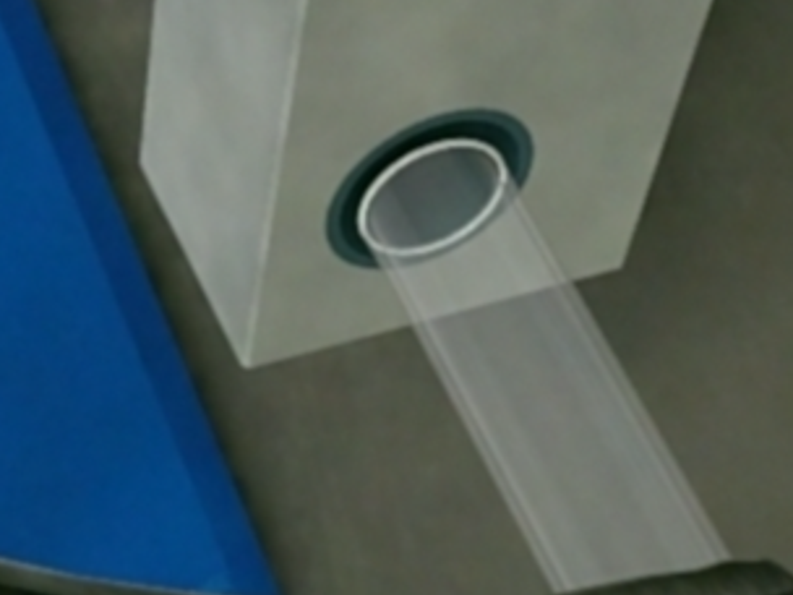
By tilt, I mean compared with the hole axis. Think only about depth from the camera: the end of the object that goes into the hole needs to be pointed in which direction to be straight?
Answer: Toward the camera
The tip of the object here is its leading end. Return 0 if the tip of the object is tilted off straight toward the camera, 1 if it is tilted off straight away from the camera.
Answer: 1
